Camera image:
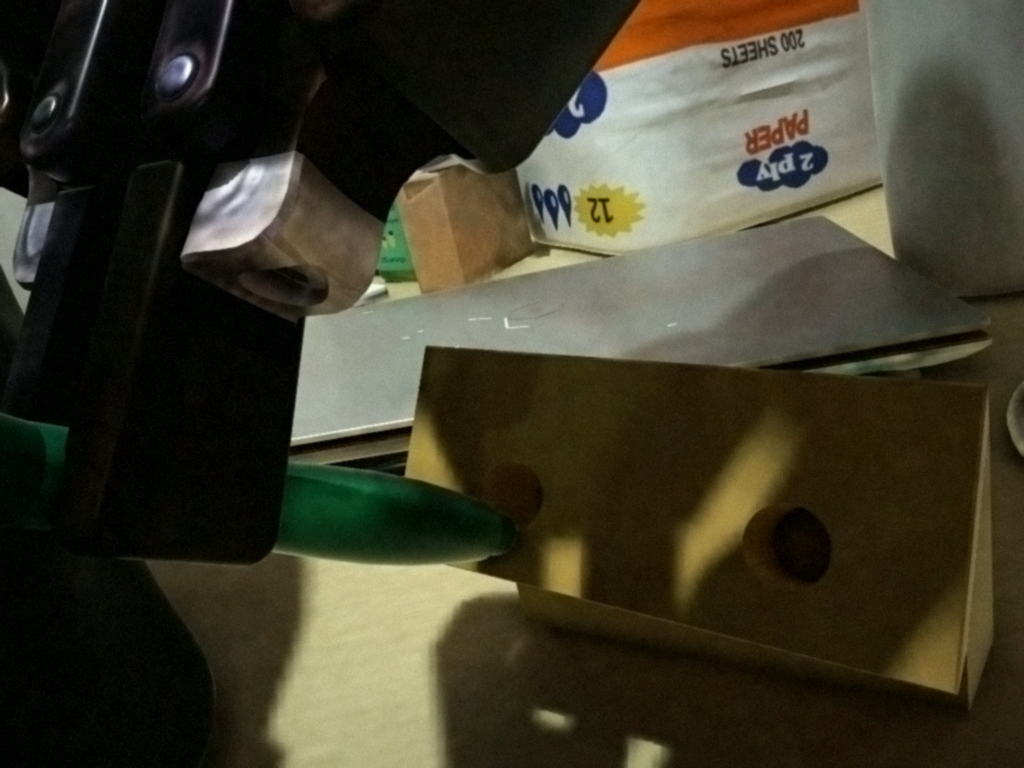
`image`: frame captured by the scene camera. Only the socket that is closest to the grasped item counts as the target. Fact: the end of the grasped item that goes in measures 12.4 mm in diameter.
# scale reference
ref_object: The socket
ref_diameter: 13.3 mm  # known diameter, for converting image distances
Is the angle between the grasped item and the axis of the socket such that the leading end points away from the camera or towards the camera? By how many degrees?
1 degree away
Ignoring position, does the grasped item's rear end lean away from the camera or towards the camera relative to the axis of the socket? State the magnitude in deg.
1 degree towards
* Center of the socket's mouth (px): [511, 495]
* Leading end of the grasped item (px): [500, 533]
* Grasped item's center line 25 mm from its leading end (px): [419, 523]
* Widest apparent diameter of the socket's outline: 71 px
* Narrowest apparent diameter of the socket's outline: 60 px
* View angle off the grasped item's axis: 31 degrees
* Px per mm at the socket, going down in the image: 5.3
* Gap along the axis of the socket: 3.9 mm
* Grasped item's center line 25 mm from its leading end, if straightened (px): [416, 534]
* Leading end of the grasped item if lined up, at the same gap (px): [500, 495]
